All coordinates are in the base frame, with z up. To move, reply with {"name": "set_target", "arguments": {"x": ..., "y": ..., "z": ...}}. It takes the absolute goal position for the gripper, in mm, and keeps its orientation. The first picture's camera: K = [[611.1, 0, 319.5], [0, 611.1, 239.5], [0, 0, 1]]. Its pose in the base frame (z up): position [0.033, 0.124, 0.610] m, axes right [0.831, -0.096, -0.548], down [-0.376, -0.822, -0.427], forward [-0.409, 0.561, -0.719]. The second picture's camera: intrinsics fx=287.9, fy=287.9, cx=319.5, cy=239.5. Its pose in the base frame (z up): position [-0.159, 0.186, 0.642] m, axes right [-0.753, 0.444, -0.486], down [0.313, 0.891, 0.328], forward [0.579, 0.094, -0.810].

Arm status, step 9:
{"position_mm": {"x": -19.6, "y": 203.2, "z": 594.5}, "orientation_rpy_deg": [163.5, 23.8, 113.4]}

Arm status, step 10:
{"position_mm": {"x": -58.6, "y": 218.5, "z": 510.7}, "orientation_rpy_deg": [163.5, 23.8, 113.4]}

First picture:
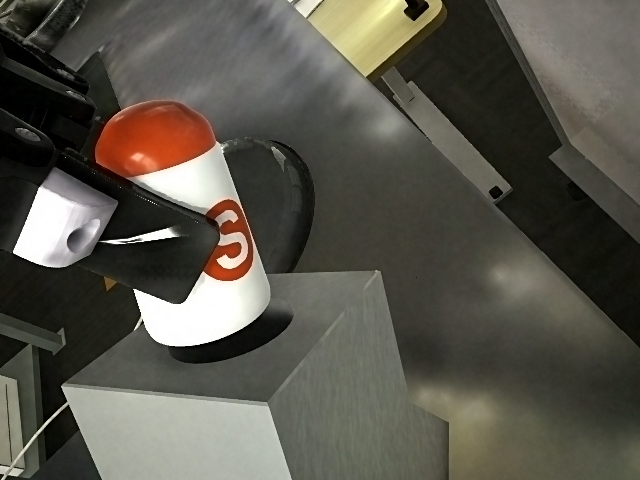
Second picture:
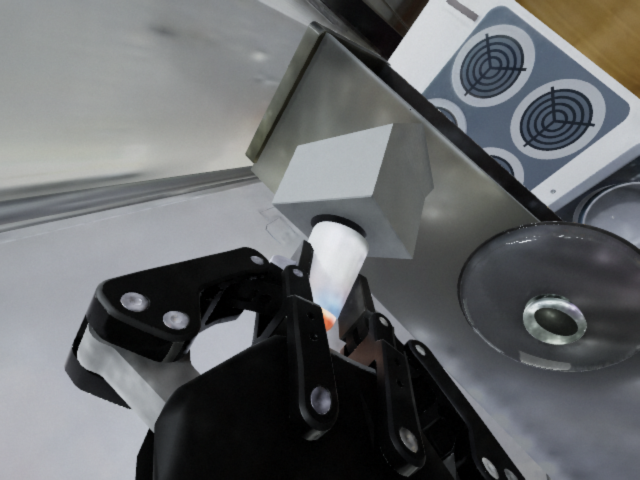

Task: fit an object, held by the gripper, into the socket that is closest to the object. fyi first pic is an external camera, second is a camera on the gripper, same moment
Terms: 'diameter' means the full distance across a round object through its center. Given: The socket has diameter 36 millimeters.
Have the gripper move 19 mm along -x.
{"name": "set_target", "arguments": {"x": -77.6, "y": 218.5, "z": 510.7}}

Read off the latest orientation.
[163.5, 23.8, 113.4]

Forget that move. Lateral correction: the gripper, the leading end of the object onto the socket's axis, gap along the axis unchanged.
{"name": "set_target", "arguments": {"x": -54.0, "y": 217.6, "z": 509.7}}
